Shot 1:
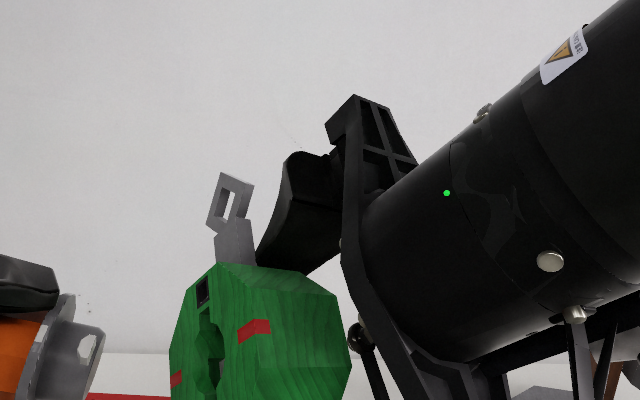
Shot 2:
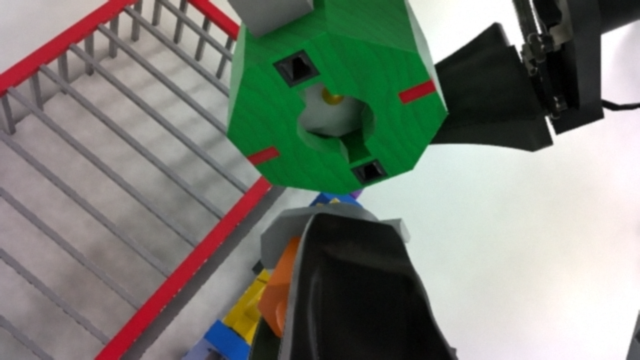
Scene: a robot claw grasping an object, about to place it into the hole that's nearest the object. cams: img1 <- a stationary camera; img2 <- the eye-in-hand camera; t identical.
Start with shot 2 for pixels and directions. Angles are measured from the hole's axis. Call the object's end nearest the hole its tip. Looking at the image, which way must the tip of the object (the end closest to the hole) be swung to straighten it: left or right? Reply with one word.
left
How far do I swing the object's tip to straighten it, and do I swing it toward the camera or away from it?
11°, toward the camera
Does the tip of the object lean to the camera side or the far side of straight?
It leans to the far side, by 11°.
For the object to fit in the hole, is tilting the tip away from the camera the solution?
No
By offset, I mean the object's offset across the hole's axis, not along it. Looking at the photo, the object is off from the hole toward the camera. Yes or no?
No
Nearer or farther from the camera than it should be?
farther
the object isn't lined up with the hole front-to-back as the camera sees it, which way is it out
back, away from the camera
